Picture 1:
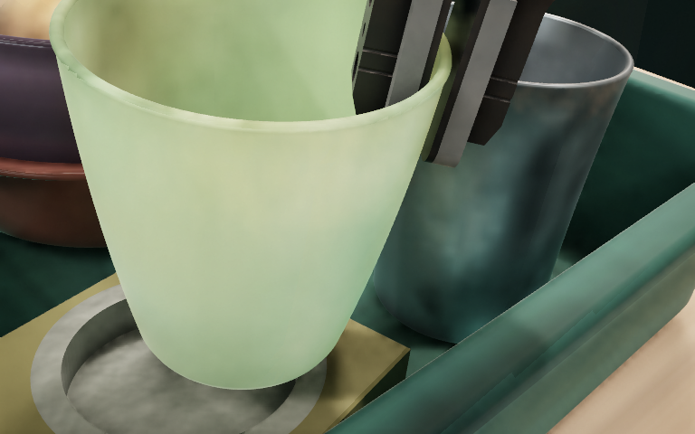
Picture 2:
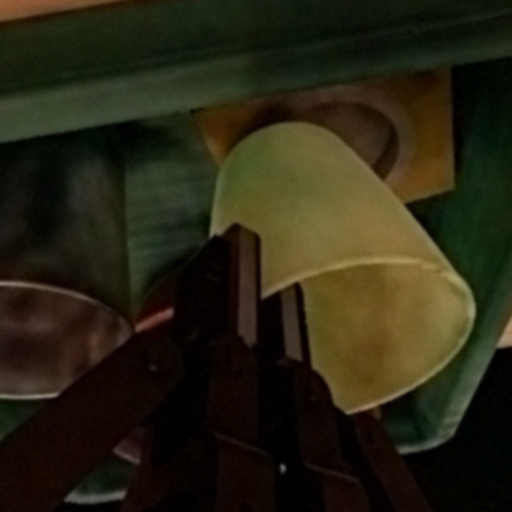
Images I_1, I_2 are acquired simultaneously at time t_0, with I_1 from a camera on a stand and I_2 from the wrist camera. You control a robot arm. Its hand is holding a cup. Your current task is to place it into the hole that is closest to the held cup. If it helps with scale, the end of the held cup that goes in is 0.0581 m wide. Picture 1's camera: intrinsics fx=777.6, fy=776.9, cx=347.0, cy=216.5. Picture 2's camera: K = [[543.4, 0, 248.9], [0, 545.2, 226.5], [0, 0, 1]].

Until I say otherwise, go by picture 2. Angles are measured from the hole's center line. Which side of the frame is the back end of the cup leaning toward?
Right
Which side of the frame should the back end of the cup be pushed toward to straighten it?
Left
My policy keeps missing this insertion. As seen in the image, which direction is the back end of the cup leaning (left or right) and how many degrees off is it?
Right, 4 degrees
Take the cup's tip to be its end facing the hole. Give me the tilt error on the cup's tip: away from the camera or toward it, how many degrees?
Away from the camera, 5°
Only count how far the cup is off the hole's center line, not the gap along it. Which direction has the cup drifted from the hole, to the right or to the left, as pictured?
It has drifted to the left.
